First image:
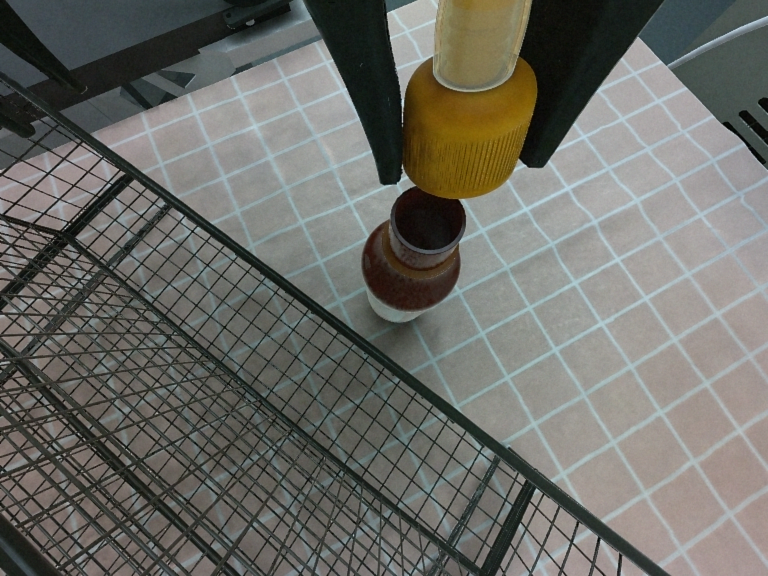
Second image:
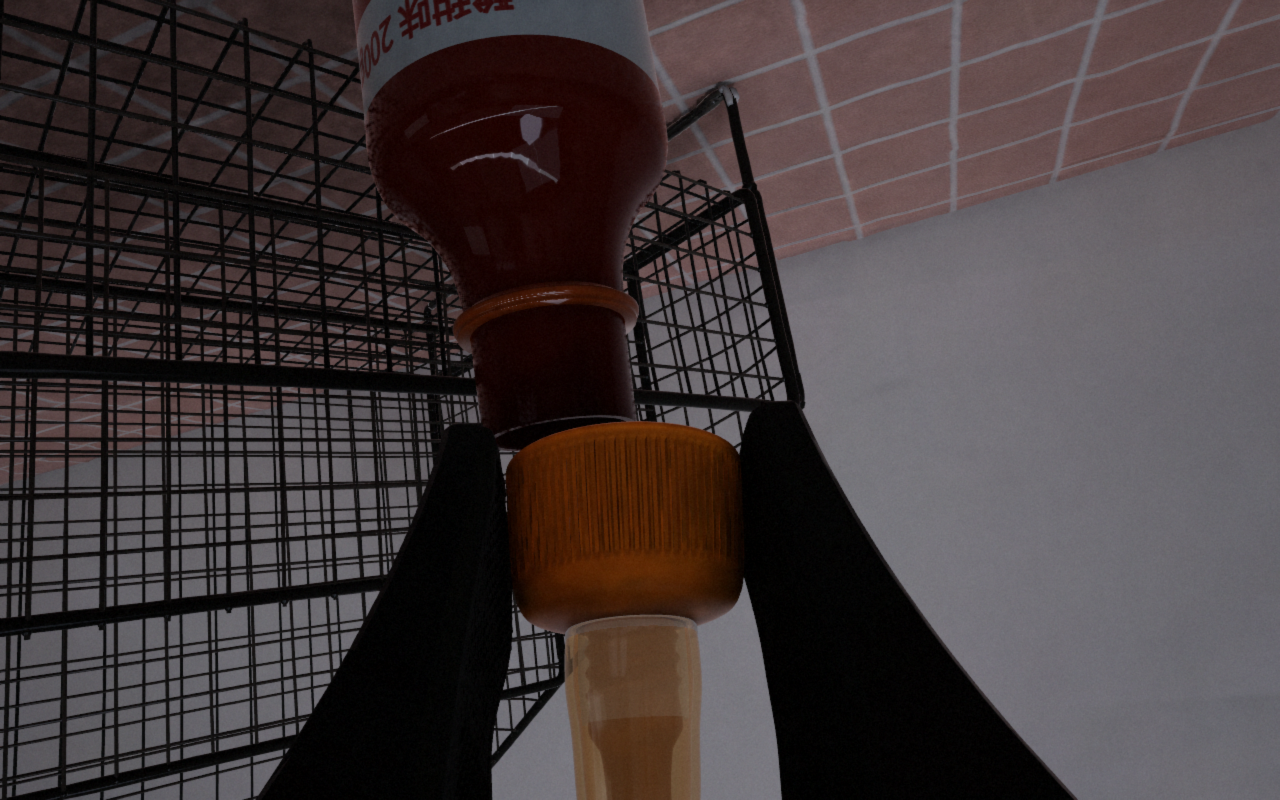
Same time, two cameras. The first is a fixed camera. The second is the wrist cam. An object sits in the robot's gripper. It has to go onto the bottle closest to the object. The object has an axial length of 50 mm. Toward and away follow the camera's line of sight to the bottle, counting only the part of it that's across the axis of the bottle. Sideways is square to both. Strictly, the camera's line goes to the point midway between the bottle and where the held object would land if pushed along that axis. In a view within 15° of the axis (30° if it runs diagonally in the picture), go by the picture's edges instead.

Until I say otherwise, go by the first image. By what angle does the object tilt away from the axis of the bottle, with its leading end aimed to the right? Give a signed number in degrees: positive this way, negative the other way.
11

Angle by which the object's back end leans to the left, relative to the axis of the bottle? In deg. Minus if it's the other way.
11

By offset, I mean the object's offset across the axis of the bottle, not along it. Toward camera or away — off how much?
16 mm away from the camera.

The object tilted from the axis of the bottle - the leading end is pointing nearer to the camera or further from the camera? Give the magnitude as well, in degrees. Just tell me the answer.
9° nearer

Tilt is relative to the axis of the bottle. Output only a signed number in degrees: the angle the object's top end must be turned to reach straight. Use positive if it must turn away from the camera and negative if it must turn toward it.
-9
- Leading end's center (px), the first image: [457, 157]
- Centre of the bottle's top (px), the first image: [428, 218]
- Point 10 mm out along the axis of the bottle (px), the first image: [435, 201]
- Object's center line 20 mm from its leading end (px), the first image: [471, 79]
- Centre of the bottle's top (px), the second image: [561, 434]
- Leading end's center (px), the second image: [623, 468]
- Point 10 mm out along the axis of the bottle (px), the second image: [569, 496]
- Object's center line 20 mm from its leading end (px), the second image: [631, 613]
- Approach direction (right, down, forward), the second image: [-0.15, -0.96, 0.22]
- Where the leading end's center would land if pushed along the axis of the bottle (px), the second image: [614, 407]
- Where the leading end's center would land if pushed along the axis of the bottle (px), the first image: [449, 176]

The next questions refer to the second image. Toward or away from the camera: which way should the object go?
Away from the camera

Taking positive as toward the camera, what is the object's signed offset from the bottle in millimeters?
+14 mm
